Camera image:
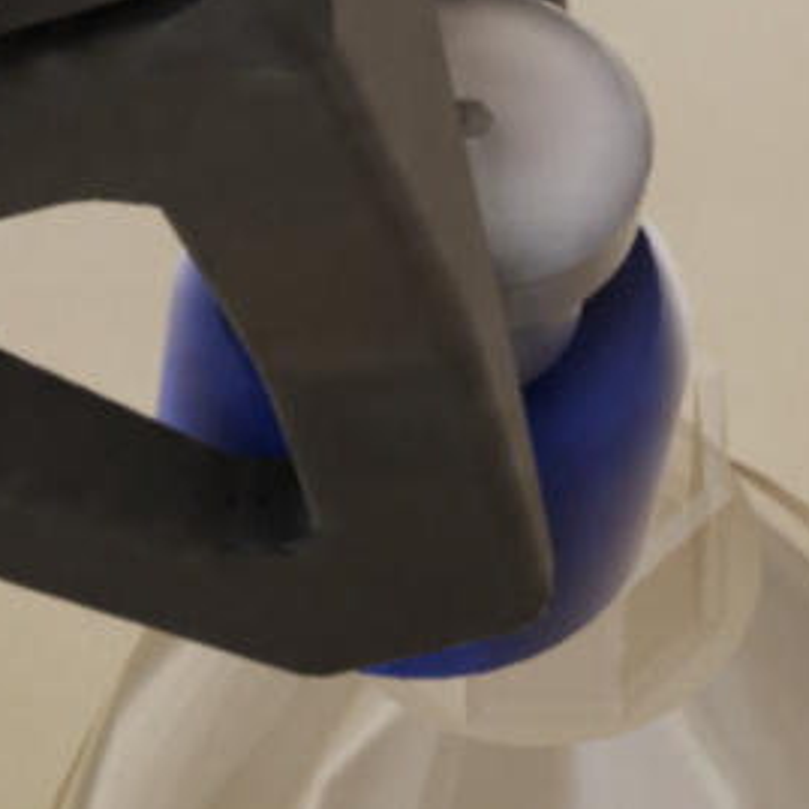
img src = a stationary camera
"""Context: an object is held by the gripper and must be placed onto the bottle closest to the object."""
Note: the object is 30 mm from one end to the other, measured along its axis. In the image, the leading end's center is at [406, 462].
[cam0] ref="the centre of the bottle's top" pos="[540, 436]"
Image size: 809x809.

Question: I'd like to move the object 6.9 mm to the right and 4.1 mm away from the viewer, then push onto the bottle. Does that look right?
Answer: Not yet. Tilt the object's top 5° to the left, pivoting on its leading end. Then make that move, and slide it straight on.
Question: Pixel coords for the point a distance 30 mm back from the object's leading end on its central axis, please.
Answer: [467, 118]
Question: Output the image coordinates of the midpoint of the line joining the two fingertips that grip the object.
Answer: [452, 401]
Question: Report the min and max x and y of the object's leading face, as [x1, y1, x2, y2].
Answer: [152, 254, 657, 678]
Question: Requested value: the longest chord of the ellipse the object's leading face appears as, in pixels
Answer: 511 px
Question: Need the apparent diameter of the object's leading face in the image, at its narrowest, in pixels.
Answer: 420 px
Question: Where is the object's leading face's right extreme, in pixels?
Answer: [659, 481]
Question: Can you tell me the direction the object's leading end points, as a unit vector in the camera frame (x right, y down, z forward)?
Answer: [-0.09, 0.57, 0.82]
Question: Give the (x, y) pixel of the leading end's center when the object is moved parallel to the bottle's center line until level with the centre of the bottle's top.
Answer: [405, 497]
